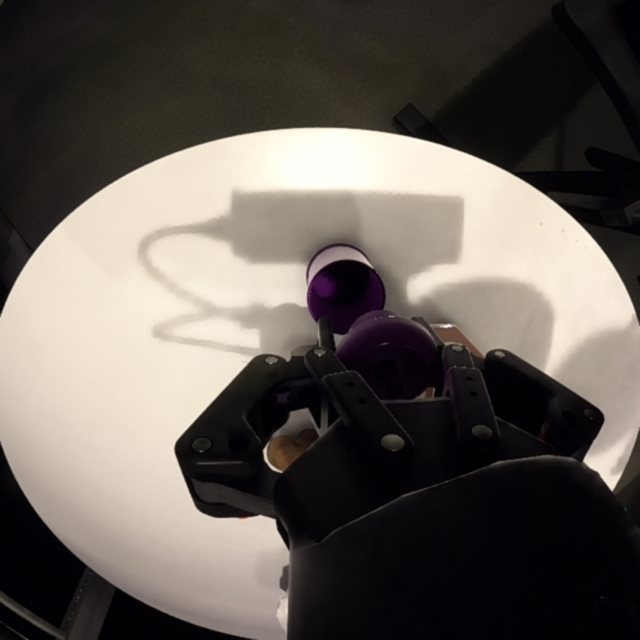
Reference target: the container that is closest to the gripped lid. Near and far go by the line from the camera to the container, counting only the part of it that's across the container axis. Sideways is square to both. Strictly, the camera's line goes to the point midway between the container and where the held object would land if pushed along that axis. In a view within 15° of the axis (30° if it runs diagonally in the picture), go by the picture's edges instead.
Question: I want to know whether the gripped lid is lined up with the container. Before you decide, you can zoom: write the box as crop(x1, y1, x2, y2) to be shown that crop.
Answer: crop(250, 220, 450, 420)
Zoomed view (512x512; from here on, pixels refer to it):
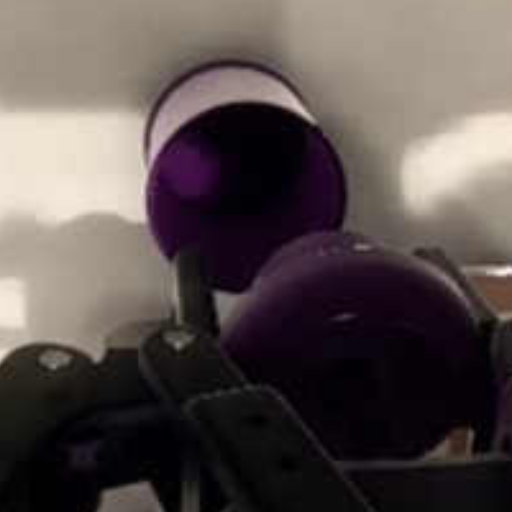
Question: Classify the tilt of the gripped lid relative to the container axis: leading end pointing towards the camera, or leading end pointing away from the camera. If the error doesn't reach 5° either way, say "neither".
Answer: towards
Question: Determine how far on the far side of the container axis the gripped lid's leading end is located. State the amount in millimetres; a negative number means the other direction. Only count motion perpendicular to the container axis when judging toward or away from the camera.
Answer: 14
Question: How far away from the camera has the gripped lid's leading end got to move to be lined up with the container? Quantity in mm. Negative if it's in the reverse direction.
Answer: -14
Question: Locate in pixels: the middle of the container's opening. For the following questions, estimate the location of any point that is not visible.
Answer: [247, 201]
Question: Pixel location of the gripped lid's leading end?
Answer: [328, 296]
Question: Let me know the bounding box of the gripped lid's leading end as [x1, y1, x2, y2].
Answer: [251, 230, 404, 355]
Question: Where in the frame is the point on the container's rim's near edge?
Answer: [213, 114]
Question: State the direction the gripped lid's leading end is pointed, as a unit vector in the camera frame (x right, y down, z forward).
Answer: [-0.02, -0.55, 0.83]
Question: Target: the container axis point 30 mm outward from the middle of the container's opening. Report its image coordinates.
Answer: [262, 252]
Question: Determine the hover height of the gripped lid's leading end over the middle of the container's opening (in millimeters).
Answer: 26
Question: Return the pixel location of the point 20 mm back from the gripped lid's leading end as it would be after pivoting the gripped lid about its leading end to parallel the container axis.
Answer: [349, 345]
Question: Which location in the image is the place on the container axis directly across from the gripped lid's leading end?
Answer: [260, 245]
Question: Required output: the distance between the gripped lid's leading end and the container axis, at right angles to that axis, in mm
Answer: 17
